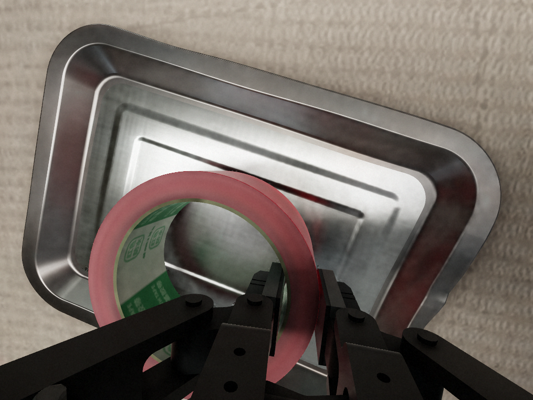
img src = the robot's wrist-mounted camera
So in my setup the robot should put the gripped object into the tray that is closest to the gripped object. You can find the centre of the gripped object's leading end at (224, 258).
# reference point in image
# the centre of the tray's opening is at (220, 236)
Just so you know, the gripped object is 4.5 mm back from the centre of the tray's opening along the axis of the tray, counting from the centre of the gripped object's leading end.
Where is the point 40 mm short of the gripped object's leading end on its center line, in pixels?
(200, 287)
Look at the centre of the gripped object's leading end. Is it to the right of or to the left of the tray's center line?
Right
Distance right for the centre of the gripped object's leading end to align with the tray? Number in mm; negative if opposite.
-3.4
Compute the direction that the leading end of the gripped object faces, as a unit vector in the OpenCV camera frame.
[0.12, -0.10, 0.99]
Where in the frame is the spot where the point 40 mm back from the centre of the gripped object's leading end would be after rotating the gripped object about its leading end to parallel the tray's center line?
(197, 293)
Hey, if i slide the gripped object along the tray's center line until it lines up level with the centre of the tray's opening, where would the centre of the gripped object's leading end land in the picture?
(226, 255)
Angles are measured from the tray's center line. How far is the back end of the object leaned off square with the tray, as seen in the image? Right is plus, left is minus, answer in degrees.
2°
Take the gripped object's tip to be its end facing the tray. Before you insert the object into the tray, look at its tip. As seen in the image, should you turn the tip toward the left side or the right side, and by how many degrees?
The right side, 2 degrees
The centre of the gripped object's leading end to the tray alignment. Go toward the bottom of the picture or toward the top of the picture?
Up
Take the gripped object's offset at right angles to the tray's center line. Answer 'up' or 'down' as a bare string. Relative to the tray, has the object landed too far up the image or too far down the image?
down
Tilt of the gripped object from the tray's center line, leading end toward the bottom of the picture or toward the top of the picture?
Down
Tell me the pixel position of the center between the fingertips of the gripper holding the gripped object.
(299, 292)
